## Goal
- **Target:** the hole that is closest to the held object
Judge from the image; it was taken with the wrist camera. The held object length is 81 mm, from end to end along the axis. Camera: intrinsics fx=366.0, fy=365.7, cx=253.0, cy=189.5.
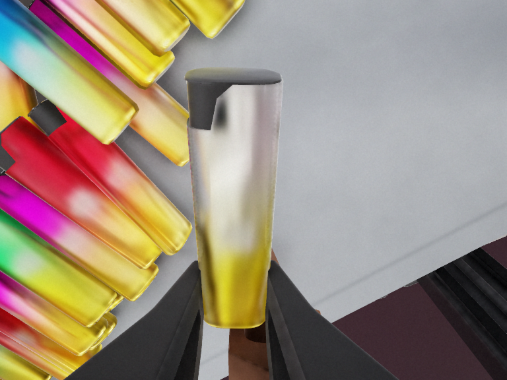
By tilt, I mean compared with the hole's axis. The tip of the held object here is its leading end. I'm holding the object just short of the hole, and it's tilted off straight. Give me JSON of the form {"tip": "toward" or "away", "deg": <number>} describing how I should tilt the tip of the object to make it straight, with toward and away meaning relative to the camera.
{"tip": "toward", "deg": 12.5}

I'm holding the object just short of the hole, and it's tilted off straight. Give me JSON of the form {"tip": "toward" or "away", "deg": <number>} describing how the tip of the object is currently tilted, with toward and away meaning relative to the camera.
{"tip": "away", "deg": 12.5}

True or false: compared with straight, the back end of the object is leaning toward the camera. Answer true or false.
true

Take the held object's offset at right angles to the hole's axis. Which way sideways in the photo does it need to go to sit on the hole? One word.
right
